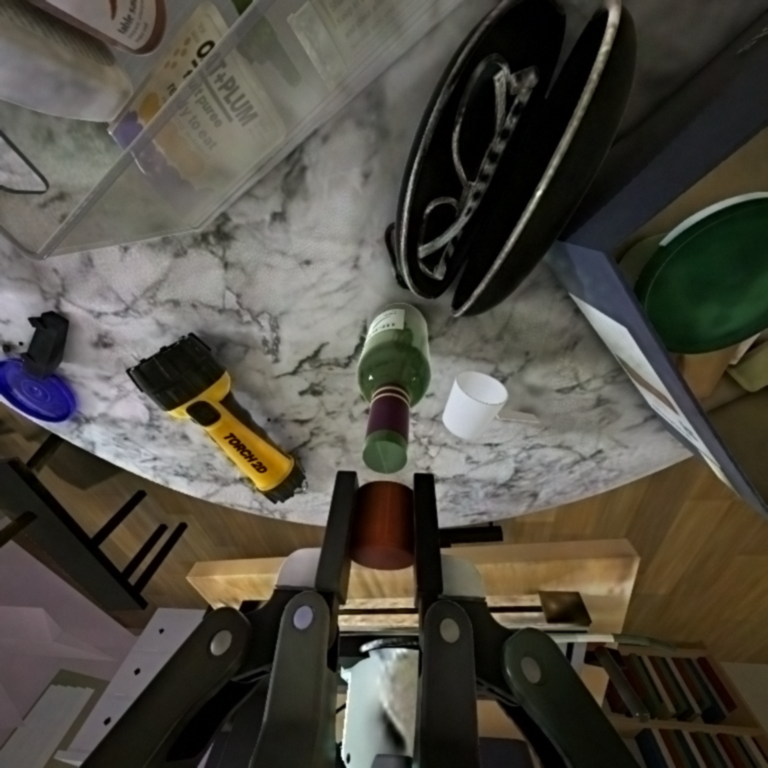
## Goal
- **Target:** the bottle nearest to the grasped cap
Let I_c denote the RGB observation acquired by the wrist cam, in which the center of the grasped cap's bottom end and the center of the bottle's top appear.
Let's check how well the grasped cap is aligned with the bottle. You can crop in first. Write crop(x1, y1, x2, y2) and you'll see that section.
crop(290, 400, 490, 600)
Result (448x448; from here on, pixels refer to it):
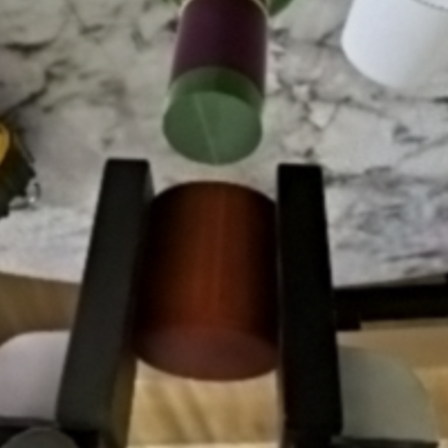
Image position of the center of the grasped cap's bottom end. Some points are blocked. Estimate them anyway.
(215, 217)
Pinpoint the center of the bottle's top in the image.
(212, 130)
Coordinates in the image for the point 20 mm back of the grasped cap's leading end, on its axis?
(208, 342)
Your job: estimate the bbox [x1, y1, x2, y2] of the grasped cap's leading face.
[146, 178, 284, 251]
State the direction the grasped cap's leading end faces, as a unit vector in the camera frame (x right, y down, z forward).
[0.06, -0.64, 0.76]
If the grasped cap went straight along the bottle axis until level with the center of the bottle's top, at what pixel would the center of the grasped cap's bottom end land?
(223, 123)
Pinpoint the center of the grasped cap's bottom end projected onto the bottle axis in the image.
(201, 224)
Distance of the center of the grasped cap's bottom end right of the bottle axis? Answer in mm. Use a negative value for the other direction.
2.2
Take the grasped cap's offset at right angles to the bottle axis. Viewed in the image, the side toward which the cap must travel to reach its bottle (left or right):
Left
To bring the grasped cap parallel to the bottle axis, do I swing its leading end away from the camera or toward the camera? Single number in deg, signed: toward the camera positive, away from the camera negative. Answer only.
-9
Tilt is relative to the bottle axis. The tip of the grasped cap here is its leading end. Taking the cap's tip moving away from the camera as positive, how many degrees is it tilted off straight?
-9°
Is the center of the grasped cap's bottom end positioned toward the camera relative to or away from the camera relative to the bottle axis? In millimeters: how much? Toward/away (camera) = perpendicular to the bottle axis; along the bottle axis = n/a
toward, 2.1 mm
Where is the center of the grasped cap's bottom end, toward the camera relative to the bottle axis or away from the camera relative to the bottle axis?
toward
